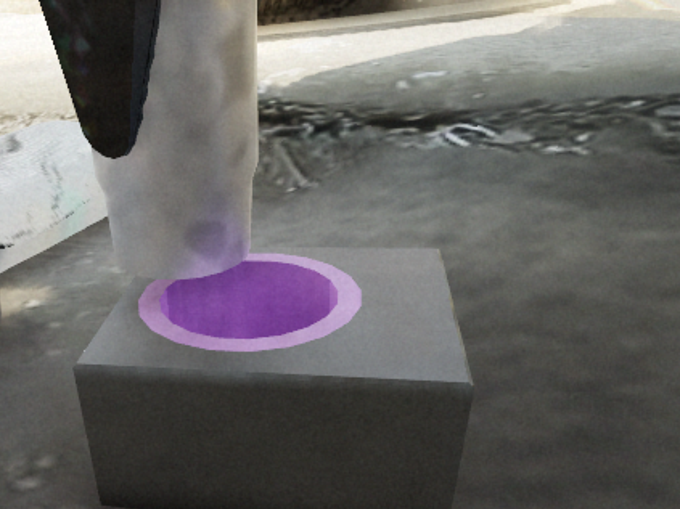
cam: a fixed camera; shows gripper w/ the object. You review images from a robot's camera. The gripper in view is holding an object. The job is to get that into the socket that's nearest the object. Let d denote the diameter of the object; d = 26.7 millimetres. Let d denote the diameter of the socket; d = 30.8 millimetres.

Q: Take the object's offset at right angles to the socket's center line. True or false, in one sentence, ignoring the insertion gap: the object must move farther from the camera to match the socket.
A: False, it must not move farther from the camera.

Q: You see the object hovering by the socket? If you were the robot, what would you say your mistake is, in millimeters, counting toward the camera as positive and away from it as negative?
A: -5.8 mm

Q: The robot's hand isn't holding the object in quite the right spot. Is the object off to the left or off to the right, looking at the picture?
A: It's off to the left.

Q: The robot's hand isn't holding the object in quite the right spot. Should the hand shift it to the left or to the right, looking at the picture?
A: It should shift it to the right.

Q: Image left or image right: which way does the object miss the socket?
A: Image left
